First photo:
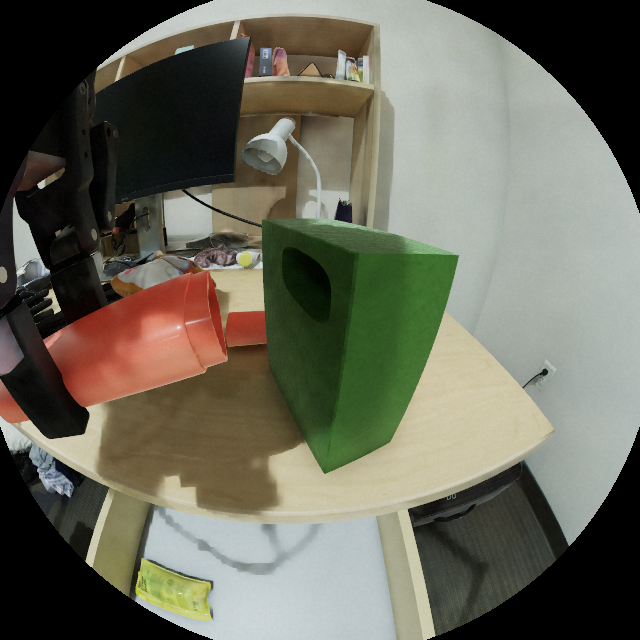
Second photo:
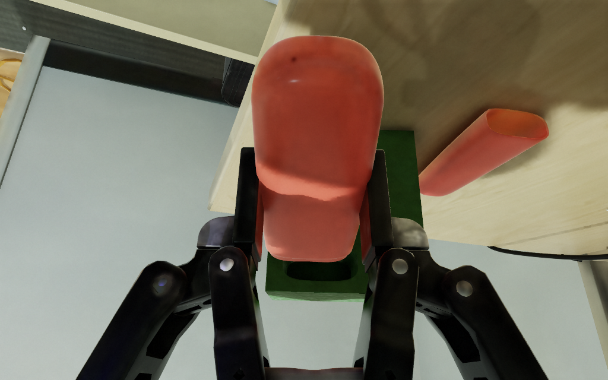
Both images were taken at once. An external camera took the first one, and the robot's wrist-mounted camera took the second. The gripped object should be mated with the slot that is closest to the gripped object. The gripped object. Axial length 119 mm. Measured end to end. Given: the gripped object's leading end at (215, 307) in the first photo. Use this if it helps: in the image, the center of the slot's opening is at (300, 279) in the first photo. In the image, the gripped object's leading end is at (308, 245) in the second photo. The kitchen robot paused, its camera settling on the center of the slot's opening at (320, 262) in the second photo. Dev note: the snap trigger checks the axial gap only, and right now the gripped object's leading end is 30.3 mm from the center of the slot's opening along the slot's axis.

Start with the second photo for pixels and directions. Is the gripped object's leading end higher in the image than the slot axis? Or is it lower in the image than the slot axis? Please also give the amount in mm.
2.6 mm higher
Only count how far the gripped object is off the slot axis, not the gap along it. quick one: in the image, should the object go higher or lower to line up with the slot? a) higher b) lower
b
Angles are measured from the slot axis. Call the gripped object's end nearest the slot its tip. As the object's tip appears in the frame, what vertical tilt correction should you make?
Tip tilted up
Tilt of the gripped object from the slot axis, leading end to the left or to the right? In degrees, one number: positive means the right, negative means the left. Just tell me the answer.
-1
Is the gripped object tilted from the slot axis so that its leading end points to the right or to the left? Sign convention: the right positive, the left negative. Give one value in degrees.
-1
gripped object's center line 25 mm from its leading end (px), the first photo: (143, 332)
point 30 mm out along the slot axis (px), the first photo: (214, 291)
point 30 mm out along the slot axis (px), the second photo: (322, 250)
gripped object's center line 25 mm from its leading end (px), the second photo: (310, 223)
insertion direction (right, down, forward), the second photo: [0.01, 0.39, 0.92]
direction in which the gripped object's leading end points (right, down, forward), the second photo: [-0.01, 0.53, 0.85]
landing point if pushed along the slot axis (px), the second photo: (308, 258)
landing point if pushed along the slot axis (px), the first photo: (308, 293)
